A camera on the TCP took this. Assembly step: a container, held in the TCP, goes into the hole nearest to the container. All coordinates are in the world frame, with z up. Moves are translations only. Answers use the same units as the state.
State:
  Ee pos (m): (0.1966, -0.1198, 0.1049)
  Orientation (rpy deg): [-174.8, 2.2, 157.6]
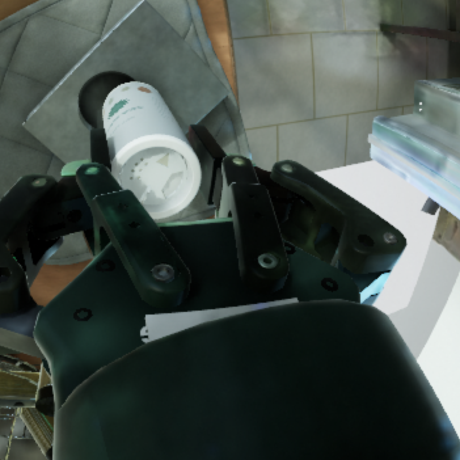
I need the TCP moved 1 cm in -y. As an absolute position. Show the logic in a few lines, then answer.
Now at (0.1966, -0.1198, 0.1049)
Move by (0.0000, -0.0100, 0.0000)
x: 0.1966 + 0.0000 = 0.1966
y: -0.1198 - 0.0100 = -0.1298
z: 0.1049 + 0.0000 = 0.1049
Answer: (0.1966, -0.1298, 0.1049)
